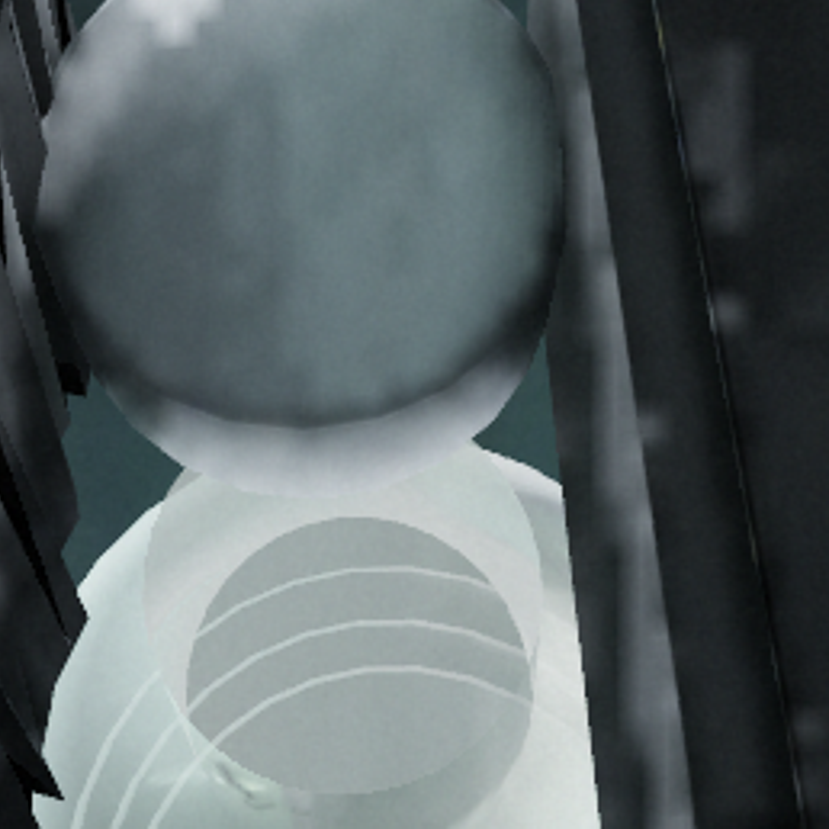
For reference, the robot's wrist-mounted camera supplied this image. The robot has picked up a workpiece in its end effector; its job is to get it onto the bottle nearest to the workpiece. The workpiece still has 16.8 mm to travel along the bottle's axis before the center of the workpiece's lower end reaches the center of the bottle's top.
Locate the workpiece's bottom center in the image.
[308, 257]
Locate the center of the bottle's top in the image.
[340, 579]
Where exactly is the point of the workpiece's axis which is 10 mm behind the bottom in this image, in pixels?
[300, 182]
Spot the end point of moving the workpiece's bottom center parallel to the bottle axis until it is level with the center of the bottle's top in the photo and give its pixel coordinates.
[328, 390]
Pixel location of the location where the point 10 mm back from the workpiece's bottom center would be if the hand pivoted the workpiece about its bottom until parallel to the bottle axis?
[294, 159]
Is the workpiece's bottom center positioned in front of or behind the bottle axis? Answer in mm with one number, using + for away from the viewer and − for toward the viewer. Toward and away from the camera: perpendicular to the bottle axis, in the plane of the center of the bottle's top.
10.9
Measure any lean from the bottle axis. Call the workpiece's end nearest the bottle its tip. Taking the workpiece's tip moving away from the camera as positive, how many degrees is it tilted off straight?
7°
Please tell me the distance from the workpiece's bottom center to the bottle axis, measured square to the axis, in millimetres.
11.0 mm
